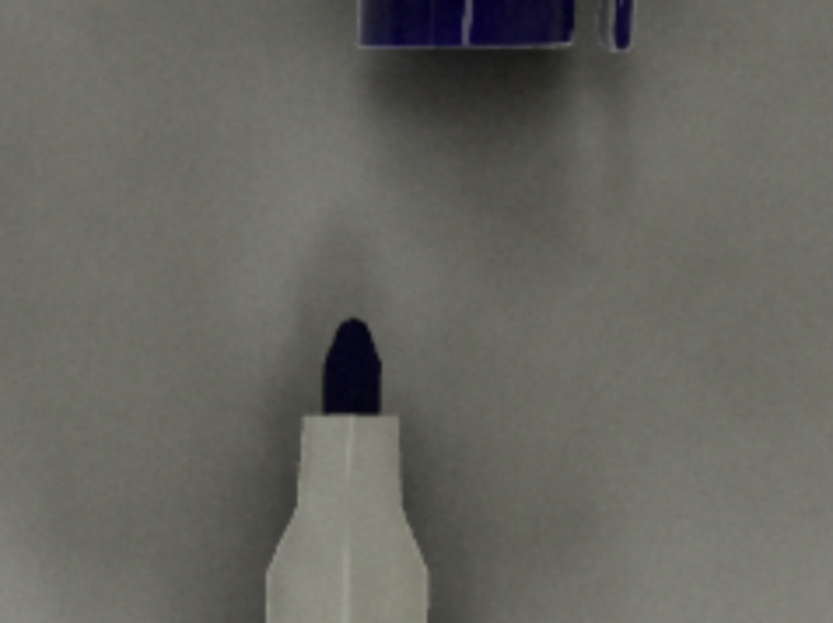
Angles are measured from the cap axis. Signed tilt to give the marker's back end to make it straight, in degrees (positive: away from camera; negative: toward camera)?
+10°

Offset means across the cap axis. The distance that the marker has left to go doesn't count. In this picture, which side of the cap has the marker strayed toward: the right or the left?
It has strayed toward the left.

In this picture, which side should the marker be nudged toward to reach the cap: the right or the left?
It should be nudged toward the right.

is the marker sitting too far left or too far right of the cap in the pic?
too far left
